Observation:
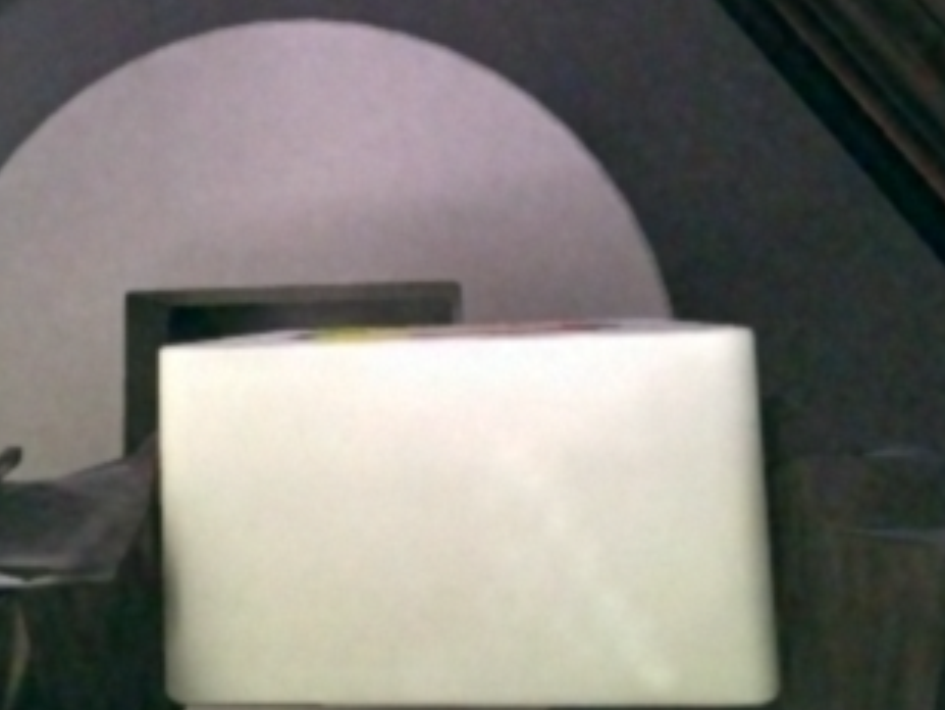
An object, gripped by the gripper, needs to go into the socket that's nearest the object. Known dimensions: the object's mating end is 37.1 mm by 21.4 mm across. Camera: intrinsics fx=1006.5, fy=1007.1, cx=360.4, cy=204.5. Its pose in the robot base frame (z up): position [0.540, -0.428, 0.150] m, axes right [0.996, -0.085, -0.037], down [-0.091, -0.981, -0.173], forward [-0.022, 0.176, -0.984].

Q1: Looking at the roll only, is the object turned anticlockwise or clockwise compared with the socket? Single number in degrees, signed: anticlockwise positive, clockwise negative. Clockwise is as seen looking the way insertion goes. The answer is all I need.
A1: 0
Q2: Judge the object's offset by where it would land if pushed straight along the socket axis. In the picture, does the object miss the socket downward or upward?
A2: It misses downward in the picture.
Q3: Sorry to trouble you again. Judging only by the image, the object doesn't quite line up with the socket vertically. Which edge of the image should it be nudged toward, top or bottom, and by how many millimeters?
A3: Top, 4.4 mm
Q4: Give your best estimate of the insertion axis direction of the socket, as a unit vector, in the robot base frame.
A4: [0.00, 0.00, -1.00]
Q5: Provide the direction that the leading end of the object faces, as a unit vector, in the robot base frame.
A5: [0.09, 0.08, -0.99]
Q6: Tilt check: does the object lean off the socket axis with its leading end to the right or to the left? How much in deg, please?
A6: right, 5°
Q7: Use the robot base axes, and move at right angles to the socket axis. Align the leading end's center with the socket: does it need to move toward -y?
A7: no
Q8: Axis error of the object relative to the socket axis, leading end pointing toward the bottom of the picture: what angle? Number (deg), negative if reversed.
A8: -5
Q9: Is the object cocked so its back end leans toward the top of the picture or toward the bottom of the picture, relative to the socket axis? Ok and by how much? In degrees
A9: down, 5°
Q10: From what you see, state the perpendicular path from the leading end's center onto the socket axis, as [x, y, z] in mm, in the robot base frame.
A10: [-17.8, 5.9, 0.0]
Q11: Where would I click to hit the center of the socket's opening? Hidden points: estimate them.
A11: (294, 386)
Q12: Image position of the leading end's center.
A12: (468, 433)
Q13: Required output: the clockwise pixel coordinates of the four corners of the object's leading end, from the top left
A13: (277, 331), (656, 317), (671, 542), (283, 546)
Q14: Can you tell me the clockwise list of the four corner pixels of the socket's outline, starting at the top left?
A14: (125, 291), (461, 279), (471, 486), (123, 496)
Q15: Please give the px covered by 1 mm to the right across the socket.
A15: 8.9
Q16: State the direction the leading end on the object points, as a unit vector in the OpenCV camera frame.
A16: [0.12, 0.09, 0.99]
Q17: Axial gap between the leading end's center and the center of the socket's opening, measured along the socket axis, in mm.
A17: Unclear when looking along the axis: roughly 11 to 23 mm. A look from the side would help.
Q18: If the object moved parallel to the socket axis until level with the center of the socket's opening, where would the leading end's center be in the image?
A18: (459, 426)
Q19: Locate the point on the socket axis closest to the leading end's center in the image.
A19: (278, 387)
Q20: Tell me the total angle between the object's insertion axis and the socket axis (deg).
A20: 7°
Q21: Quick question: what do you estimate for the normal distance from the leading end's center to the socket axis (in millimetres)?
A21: 18.8 mm
